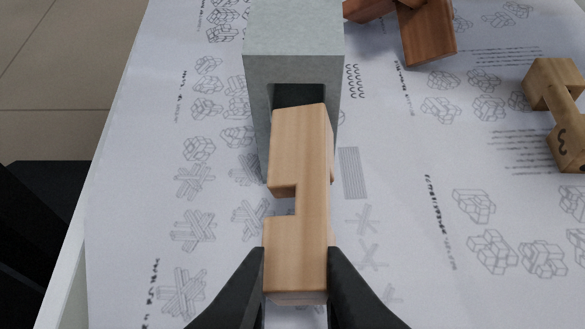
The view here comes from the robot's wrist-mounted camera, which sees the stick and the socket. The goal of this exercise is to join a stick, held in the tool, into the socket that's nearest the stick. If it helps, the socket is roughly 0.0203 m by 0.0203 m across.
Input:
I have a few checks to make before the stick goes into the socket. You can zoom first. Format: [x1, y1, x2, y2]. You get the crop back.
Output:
[160, 0, 480, 320]
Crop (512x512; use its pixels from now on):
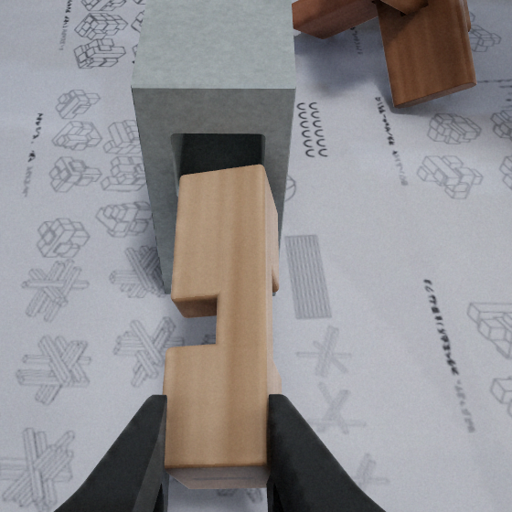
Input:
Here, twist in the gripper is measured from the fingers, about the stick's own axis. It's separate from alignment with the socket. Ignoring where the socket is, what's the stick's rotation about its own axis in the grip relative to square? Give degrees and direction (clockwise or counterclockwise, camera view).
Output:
14° counterclockwise
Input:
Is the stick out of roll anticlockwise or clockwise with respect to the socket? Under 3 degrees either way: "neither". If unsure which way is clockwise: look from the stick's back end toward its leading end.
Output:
Anticlockwise
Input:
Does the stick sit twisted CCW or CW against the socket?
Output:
It sits twisted 13° CCW.
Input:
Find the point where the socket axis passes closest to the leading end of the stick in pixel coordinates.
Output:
(217, 181)
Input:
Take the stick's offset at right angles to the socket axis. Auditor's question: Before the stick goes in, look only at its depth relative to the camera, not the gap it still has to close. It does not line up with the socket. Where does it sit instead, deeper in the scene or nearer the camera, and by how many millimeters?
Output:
Deeper in the scene, 3.9 mm
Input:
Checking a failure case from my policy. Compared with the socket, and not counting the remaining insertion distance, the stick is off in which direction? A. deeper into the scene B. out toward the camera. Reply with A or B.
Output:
A
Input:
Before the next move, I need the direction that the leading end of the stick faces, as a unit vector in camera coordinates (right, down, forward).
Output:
[0.04, -0.85, 0.52]
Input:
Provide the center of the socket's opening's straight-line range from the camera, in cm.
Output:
13.9 cm
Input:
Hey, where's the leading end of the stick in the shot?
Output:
(230, 193)
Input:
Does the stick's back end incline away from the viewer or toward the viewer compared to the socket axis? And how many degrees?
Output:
5 degrees away
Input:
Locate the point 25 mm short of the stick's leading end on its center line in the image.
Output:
(227, 291)
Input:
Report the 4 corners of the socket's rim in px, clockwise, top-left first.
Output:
(169, 133), (265, 133), (262, 199), (176, 198)
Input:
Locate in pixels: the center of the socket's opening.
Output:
(218, 168)
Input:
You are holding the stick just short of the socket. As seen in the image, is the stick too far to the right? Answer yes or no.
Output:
Yes
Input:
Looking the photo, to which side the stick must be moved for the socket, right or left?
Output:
Left
